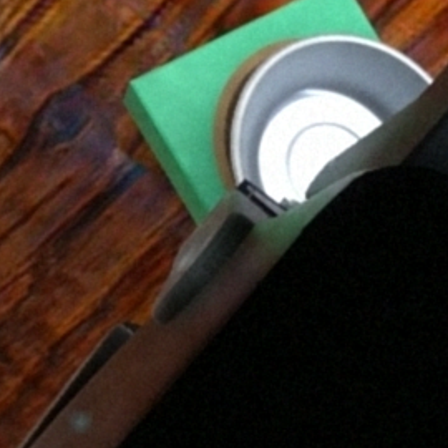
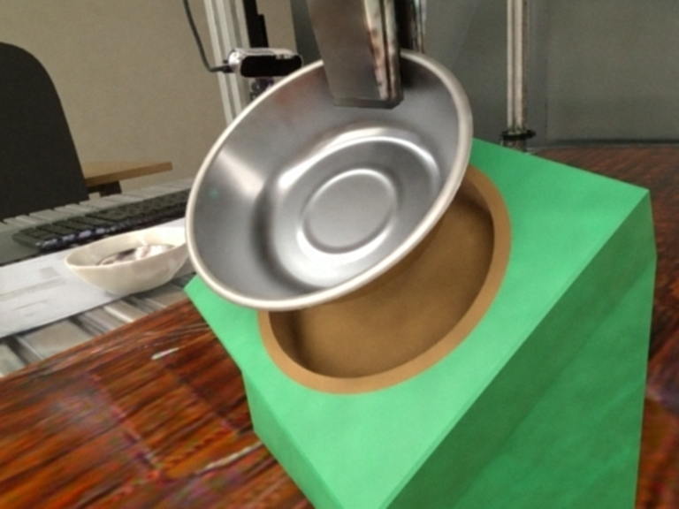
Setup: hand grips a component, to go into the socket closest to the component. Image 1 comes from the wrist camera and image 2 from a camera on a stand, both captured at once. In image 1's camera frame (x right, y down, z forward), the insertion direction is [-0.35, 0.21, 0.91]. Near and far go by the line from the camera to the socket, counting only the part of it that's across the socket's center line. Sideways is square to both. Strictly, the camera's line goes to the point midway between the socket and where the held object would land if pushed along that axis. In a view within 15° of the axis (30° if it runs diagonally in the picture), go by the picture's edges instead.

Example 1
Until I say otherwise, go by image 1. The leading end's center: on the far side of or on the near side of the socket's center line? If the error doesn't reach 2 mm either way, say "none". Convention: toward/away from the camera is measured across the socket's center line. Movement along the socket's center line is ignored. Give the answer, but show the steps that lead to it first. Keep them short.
Image 1: leading end at x=330, y=168, socket at x=317, y=140
Image 2: leading end at x=348, y=211, socket at x=368, y=258
Let g be the gap along the axis, d the offset away from image 1's camera, and s the offset downward in image 1
s ≈ 10.2 mm
In image 1 it looks 0.7 mm out along the axis: 0.47 g + 0.88 d - 0.06 s = 0.7
In image 2 it looks 13.4 mm out along the axis: 0.71 g + 0.05 d + 0.71 s = 13.4
Solving: g = 8.9 mm, d = -3.3 mm
Final answer: near side
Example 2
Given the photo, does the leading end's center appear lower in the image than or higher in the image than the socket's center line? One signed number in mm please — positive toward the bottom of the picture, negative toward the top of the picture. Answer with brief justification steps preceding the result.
Leading end at x=330, y=168, socket at x=317, y=140
Gap along the axis ≈ 9.1 mm
Pushed straight in, it lands at x=318, y=171
Its miss has a component of 29.6 px toward the bottom of the picture
Scale that way ≈ 2.9 px/mm
Offset = 29.6 / 2.9 = 10.2 mm
Final answer: +10.2
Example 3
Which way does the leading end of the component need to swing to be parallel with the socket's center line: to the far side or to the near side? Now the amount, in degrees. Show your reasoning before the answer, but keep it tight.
Leading end at x=330, y=168
10 mm back along its center line: x=343, y=160
If it were straight, that would be at x=345, y=164
The difference has a component of 0.6 px to the near side
At about 2.82 px/mm, that's 0.6 / 2.82 = 0.2 mm
Its back end leans asin(0.2 / 10) = 1° that way, so its leading end points to the far side
Final answer: near side, 1°
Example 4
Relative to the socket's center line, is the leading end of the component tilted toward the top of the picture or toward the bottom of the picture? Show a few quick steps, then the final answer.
Leading end at x=330, y=168
10 mm back along its center line: x=343, y=160
If it were straight, that would be at x=345, y=164
The difference has a component of 4.2 px toward the top of the picture
At about 3.27 px/mm, that's 4.2 / 3.27 = 1.3 mm
Its back end leans asin(1.3 / 10) = 7° that way, so its leading end points toward the bottom of the picture
Final answer: down
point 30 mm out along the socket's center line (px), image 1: x=363, y=123
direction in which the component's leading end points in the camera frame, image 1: [-0.29, 0.32, 0.90]
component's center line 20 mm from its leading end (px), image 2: x=314, y=166
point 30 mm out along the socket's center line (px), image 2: x=308, y=188
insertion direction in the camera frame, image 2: [0.50, 0.54, 0.68]
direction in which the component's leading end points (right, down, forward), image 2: [0.43, 0.48, 0.77]
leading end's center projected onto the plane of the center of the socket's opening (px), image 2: x=364, y=230
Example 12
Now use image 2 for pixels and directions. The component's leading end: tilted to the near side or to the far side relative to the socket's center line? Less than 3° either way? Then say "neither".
far side
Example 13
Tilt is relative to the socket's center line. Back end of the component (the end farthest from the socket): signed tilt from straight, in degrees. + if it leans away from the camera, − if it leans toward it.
-7°
